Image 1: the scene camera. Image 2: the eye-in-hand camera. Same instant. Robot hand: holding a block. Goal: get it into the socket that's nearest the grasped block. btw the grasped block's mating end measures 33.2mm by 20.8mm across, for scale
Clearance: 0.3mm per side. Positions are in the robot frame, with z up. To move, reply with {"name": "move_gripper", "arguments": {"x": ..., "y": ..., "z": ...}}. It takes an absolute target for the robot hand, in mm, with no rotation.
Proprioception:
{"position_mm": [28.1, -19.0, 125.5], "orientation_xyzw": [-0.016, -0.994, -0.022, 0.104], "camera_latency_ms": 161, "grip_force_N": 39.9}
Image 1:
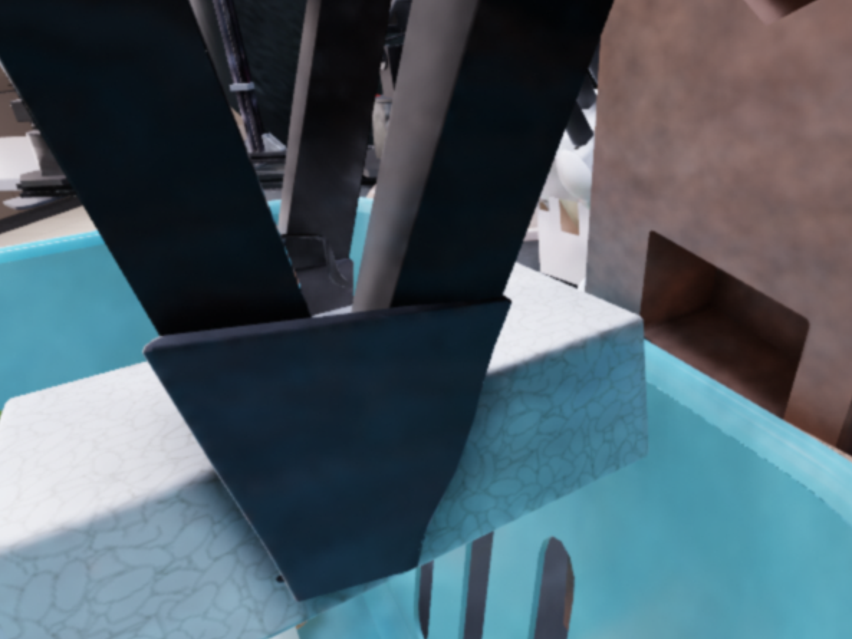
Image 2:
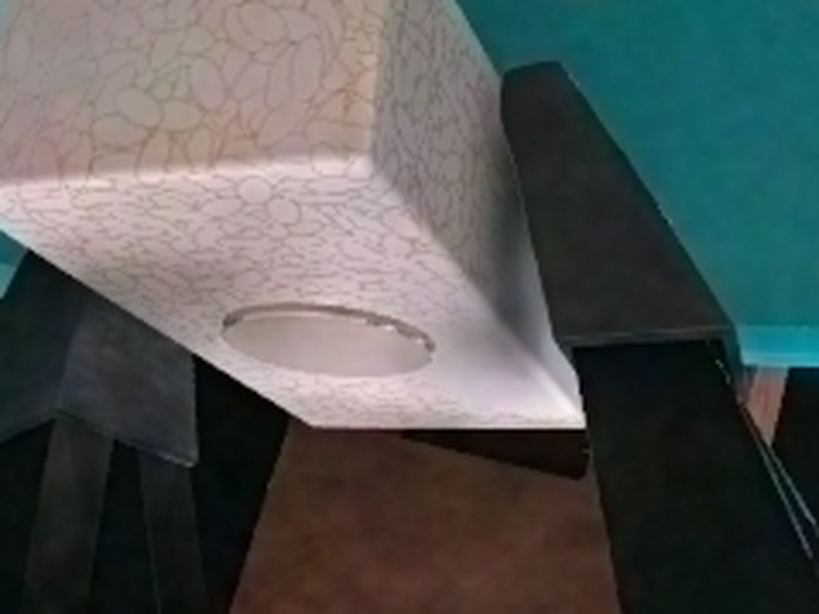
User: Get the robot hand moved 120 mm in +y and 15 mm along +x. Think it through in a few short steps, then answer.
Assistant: Now at [28.1, -19.0, 125.5]
Move by [15.0, 120.0, 0.0]
x: 28.1 + 15.0 = 43.1
y: -19.0 + 120.0 = 101.0
z: 125.5 + 0.0 = 125.5
=> {"name": "move_gripper", "arguments": {"x": 43.1, "y": 101.0, "z": 125.5}}
